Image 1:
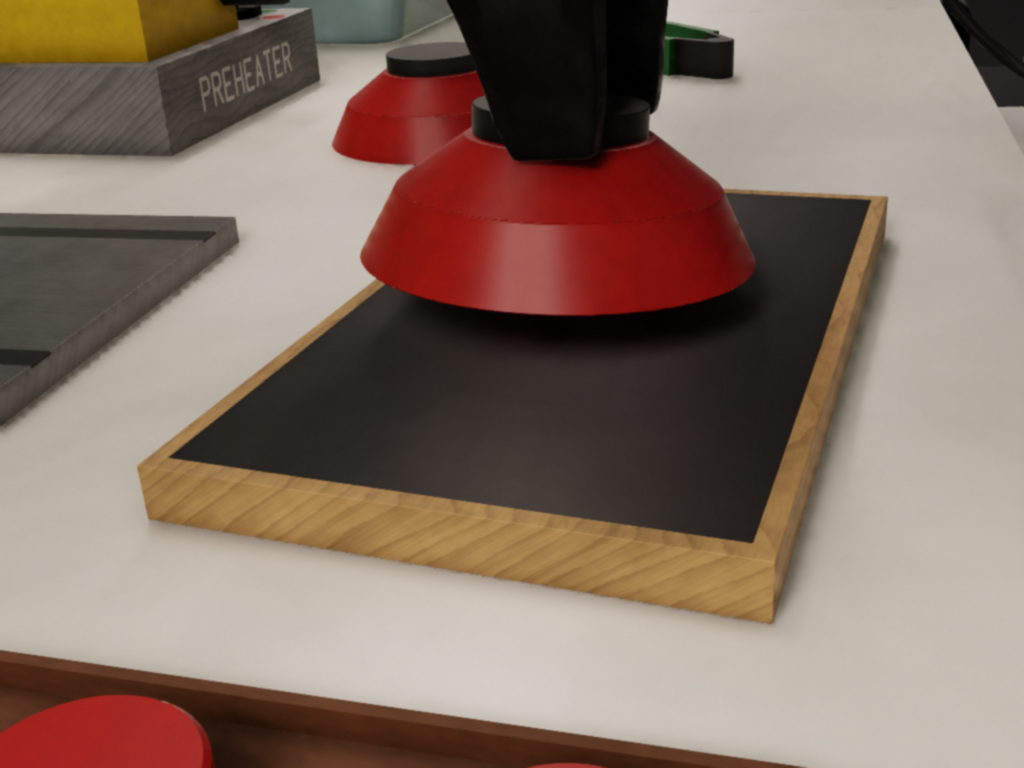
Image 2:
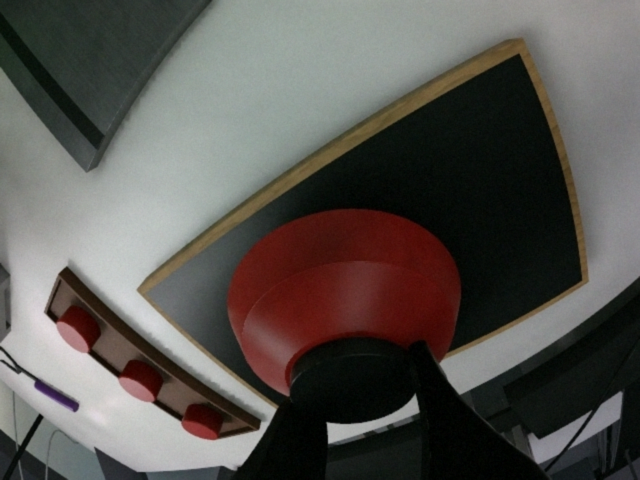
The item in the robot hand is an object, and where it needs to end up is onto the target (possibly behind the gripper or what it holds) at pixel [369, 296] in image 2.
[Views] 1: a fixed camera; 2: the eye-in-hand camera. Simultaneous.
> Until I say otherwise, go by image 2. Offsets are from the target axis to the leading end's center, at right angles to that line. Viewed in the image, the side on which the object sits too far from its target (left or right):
Left
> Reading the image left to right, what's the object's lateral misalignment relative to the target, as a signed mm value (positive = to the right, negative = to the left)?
-11.0 mm
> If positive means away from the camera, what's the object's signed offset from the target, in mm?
-1.5 mm
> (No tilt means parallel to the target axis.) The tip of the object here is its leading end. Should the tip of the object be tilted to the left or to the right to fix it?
The tip should be tilted to the right.
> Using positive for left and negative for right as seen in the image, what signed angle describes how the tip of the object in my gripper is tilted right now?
5.1°
